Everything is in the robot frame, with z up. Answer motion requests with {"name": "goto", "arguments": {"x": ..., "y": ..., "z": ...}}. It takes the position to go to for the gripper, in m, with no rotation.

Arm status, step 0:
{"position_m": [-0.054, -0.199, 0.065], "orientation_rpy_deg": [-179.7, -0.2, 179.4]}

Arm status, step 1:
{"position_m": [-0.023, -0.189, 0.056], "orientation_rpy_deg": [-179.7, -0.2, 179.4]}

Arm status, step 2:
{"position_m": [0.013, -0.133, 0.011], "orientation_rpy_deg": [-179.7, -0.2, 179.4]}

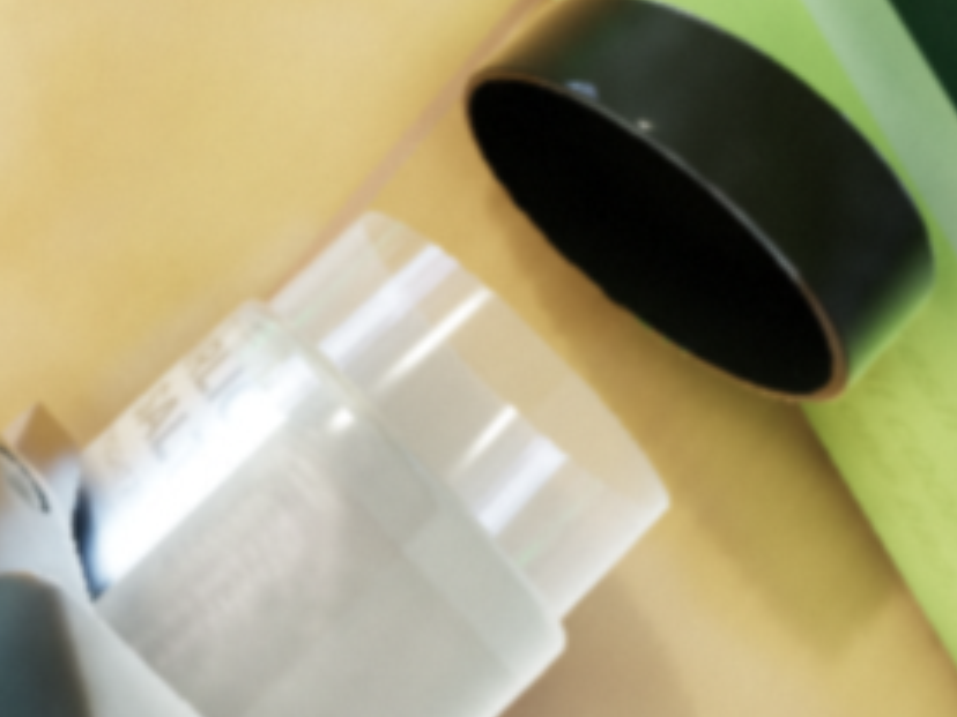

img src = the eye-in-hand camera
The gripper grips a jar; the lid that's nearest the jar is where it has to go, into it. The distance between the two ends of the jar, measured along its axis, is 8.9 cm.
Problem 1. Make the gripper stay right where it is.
{"name": "goto", "arguments": {"x": 0.013, "y": -0.133, "z": 0.011}}
